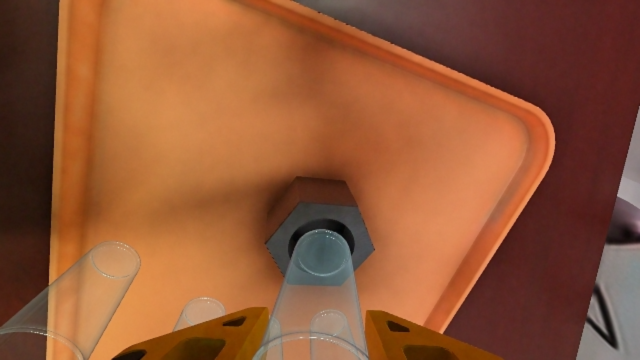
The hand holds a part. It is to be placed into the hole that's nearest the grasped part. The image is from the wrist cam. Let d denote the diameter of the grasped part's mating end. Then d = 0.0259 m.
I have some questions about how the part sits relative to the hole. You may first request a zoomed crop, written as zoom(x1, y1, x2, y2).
zoom(240, 150, 450, 360)
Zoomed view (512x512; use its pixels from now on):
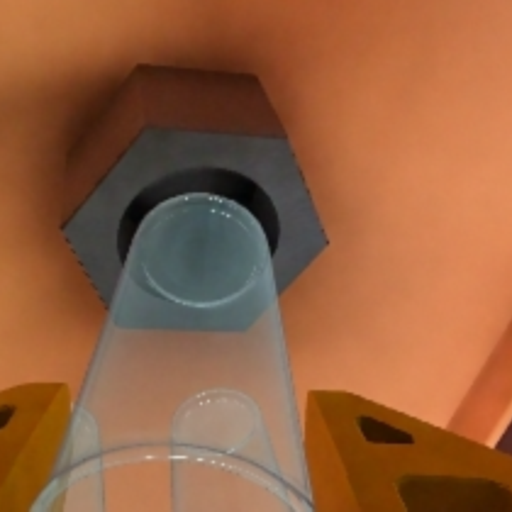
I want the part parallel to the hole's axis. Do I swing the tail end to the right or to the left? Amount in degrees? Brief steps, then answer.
Leading end at (200, 252)
30 mm back along its center line: (189, 384)
If it were straight, that would be at (228, 389)
The difference has a component of 37.4 px to the left
At about 7.5 px/mm, that's 37.4 / 7.5 = 5.0 mm
Its tail end leans asin(5.0 / 30) = 10° that way, so its leading end points to the right
Answer: right, 10 deg
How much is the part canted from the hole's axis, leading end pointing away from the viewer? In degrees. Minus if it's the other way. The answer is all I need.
4
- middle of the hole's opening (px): (199, 238)
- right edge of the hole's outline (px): (279, 221)
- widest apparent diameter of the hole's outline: 164 px
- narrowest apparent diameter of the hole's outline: 135 px
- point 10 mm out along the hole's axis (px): (206, 274)
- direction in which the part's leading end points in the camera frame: [0.06, -0.35, 0.93]
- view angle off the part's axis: 35 deg
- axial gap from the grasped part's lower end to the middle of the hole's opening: 3.8 mm
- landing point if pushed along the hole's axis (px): (198, 239)
